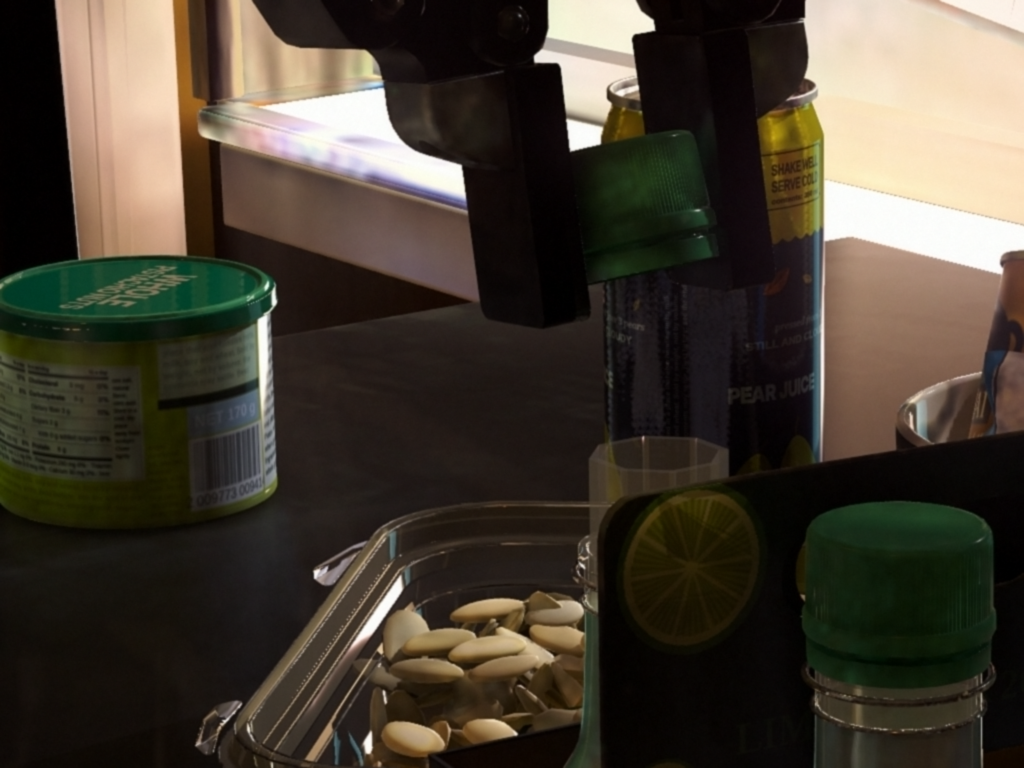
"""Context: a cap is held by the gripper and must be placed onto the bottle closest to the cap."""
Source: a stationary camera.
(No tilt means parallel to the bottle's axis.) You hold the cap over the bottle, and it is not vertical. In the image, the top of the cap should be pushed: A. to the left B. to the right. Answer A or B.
B

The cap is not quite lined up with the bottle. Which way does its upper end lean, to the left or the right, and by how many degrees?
To the left, 11.4°

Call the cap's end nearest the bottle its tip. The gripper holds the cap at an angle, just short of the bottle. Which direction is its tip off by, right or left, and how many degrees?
Right, 11.4 degrees

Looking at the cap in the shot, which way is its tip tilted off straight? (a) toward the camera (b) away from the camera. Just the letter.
a

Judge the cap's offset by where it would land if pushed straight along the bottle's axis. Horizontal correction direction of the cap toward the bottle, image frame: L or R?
R

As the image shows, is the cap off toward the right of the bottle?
No

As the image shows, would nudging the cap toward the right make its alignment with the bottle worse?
No

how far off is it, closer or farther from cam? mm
farther, 2.4 mm

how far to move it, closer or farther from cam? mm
closer, 2.4 mm
